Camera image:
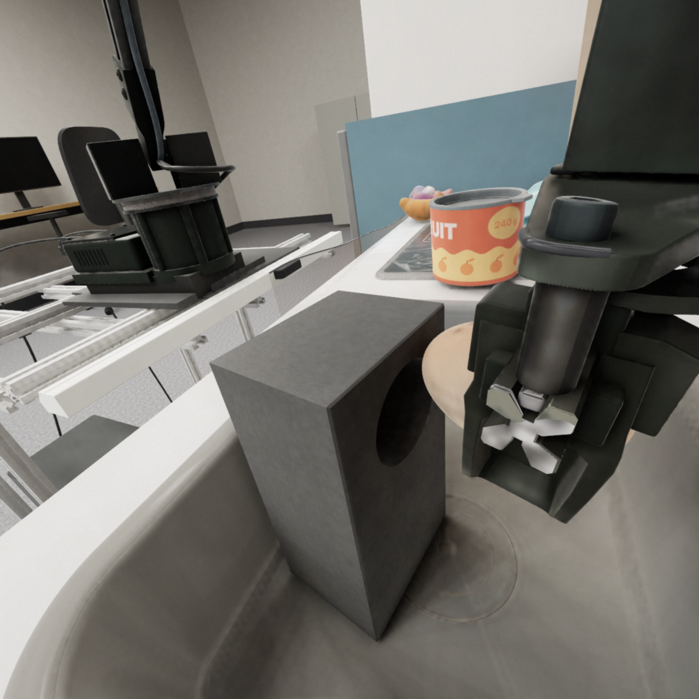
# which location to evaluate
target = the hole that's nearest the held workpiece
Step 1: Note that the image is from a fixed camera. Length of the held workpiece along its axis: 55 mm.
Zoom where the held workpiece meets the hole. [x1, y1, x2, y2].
[299, 150, 699, 550]
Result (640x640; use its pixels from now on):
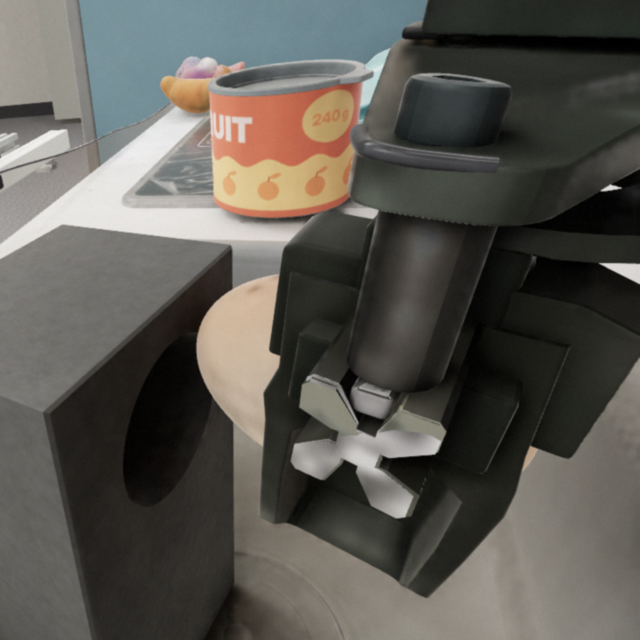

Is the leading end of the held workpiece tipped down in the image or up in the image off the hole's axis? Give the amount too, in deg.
Up, 8°

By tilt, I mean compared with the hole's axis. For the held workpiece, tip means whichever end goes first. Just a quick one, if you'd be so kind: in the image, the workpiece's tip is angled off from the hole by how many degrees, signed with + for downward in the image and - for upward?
-8°

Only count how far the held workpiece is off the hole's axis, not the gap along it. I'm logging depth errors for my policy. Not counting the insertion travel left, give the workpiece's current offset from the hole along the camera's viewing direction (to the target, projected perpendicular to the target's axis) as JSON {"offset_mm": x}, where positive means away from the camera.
{"offset_mm": 1.0}

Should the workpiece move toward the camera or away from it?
toward
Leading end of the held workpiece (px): (206, 324)
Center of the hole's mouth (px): (174, 418)
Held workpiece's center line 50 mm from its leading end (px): (494, 433)
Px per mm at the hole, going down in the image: 4.9
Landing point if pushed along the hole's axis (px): (201, 323)
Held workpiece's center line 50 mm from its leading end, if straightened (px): (509, 389)
